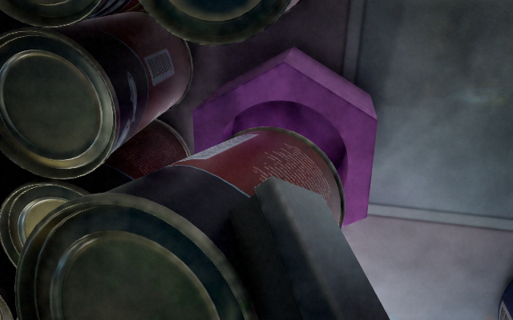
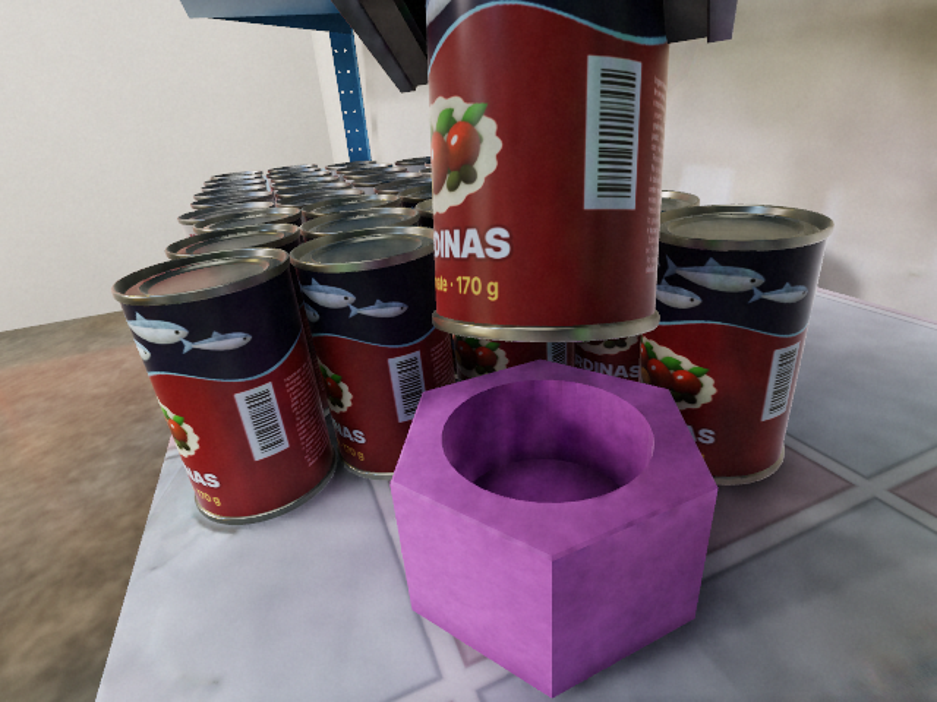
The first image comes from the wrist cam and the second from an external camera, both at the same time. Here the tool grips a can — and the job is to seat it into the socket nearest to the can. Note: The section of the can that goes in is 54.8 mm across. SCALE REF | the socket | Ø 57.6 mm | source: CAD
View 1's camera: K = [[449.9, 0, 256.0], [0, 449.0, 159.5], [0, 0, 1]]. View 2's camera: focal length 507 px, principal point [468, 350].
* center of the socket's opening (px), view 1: [280, 165]
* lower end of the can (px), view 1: [270, 199]
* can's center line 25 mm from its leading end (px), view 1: [245, 222]
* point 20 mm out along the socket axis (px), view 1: [274, 184]
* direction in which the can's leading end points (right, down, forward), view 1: [0.35, -0.21, 0.91]
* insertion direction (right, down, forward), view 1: [0.16, -0.36, 0.92]
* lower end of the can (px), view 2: [542, 321]
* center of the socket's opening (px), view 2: [544, 430]
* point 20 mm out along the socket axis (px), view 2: [543, 366]
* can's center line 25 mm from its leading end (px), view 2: [543, 218]
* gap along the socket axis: 32.9 mm
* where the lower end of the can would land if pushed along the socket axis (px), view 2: [543, 430]
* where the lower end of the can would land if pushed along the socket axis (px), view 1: [280, 166]

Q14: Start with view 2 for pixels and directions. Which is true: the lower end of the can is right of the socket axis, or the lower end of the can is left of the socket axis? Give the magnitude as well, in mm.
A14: 0.3 mm left

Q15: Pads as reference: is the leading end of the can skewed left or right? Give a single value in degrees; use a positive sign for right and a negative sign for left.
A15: 1

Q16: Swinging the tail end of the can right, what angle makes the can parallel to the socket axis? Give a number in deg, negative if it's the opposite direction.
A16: -1

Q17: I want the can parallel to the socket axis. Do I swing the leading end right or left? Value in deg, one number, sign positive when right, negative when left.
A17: 1

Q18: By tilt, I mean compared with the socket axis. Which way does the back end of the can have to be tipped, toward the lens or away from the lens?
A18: Toward the lens
